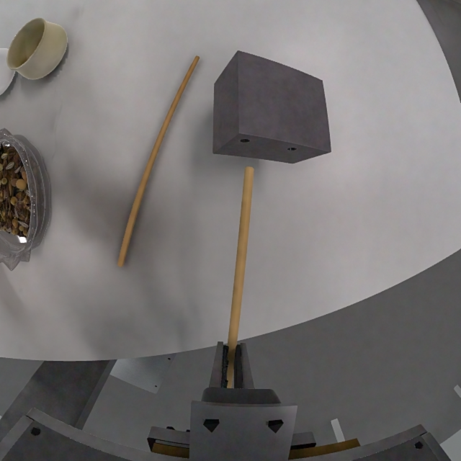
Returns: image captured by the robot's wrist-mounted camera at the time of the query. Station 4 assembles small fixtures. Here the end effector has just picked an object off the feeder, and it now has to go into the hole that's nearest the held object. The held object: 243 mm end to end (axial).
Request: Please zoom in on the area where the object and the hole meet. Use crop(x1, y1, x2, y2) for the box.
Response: crop(200, 90, 330, 220)
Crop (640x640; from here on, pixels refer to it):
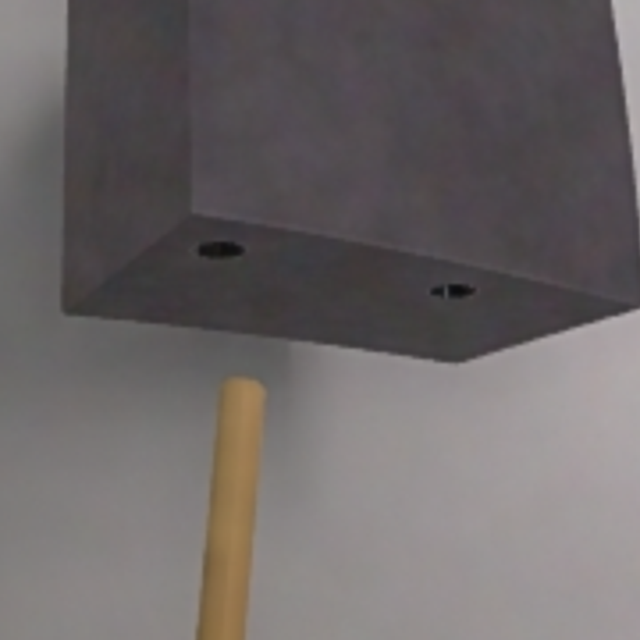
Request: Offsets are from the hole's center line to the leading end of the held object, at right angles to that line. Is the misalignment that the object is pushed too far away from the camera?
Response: No
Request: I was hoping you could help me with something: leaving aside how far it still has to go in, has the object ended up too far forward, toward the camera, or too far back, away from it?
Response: forward
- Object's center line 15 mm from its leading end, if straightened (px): (244, 520)
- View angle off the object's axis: 88 degrees
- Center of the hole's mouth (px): (219, 250)
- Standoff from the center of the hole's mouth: 0.0168 m
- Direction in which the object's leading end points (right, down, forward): [0.08, -0.97, -0.24]
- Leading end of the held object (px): (243, 379)
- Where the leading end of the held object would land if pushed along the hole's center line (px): (241, 229)
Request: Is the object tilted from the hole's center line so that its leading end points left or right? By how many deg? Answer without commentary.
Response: 5 degrees right
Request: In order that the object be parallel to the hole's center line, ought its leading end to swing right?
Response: No
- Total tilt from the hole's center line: 12 degrees
